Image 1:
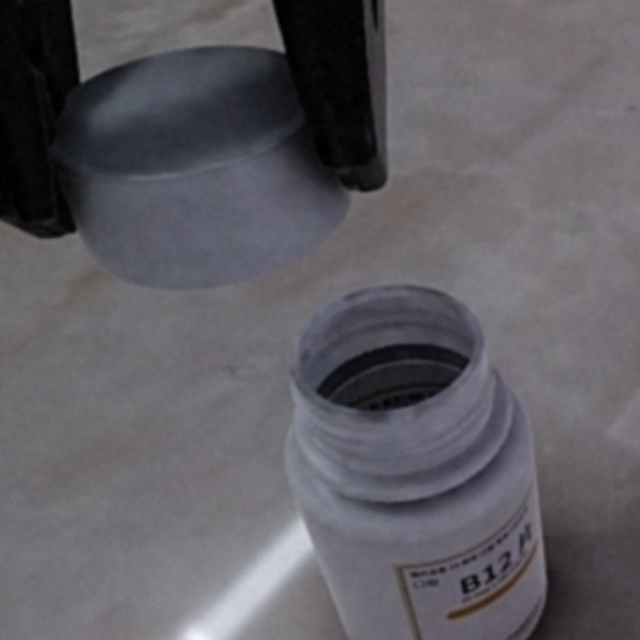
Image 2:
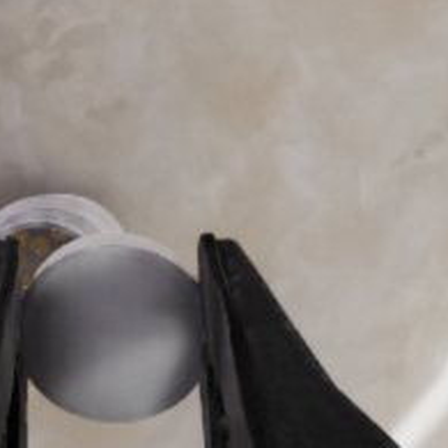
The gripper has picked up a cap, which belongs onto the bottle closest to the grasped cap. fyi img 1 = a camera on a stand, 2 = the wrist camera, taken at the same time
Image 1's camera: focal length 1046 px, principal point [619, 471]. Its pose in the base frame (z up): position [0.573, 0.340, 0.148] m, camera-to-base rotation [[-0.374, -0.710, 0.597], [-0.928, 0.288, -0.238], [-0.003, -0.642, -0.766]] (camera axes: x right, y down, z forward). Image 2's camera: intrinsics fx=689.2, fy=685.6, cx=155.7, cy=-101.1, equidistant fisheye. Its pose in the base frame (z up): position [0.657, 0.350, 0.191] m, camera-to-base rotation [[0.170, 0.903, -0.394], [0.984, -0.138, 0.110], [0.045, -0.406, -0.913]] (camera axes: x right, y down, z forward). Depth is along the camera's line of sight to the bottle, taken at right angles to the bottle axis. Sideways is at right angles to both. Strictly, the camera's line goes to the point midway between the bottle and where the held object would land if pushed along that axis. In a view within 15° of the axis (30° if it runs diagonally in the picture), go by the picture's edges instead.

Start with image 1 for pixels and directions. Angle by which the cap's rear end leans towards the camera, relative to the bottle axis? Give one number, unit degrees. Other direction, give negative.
-4
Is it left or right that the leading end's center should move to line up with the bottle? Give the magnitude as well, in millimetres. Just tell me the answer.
13.8 mm right
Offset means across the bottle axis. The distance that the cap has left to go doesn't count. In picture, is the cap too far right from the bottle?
No
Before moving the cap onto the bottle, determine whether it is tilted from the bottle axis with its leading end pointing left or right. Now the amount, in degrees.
0°
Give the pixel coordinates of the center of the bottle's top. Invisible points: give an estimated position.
[386, 346]
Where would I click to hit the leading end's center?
[222, 213]
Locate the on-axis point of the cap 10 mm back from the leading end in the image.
[192, 129]
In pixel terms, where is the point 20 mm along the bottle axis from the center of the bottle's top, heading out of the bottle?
[355, 214]
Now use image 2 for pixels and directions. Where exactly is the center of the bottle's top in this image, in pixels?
[39, 282]
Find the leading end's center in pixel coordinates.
[114, 316]
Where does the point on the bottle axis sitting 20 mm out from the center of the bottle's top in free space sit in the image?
[24, 298]
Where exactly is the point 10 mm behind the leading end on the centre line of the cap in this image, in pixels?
[114, 333]
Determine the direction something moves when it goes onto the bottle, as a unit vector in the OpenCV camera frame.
[-0.04, 0.41, 0.91]
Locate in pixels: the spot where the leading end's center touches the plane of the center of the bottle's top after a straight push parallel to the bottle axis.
[116, 297]
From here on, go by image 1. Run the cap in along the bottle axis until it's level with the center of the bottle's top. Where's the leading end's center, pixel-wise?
[270, 350]
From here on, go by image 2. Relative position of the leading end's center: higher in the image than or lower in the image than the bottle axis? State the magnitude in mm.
2.4 mm lower
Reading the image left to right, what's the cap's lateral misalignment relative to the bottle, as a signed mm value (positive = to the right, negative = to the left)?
+14.3 mm
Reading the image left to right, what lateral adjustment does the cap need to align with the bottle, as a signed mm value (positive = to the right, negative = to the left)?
-14.3 mm
